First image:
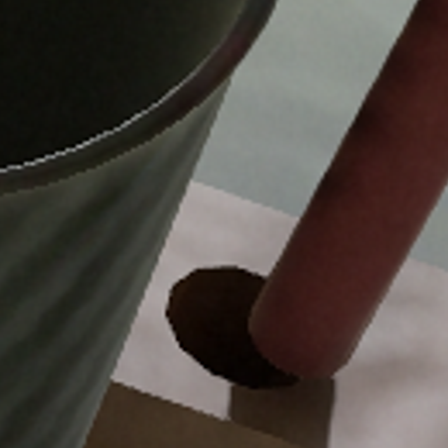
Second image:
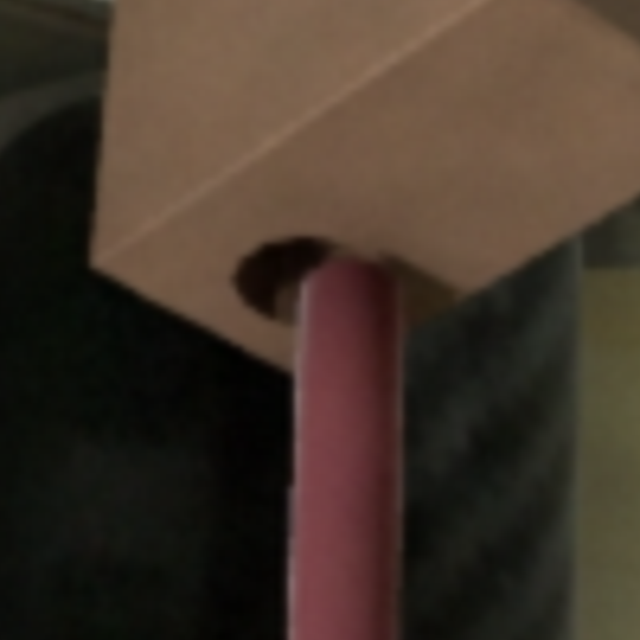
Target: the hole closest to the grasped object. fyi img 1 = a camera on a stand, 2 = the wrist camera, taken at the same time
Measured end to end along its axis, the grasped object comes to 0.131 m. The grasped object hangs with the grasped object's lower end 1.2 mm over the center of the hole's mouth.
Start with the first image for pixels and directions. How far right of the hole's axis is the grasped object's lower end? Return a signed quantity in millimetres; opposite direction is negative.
4

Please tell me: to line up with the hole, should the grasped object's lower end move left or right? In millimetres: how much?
4 mm left

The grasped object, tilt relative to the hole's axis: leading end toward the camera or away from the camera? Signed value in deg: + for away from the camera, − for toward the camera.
0

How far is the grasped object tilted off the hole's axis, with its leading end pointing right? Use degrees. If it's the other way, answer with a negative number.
-1

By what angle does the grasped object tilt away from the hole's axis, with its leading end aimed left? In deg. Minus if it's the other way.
1
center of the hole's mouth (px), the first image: (243, 327)
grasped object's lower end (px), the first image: (294, 344)
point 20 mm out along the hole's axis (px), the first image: (328, 157)
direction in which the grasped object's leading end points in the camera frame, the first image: [-0.37, 0.63, 0.68]
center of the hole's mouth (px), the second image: (310, 283)
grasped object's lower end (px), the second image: (352, 281)
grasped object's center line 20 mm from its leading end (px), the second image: (347, 486)
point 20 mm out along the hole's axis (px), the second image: (297, 486)
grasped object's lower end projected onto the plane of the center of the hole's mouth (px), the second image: (353, 269)
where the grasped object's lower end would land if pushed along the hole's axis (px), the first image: (289, 354)

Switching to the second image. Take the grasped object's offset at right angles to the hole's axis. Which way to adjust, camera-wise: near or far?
Far.

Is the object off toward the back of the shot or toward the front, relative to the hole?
Toward the front
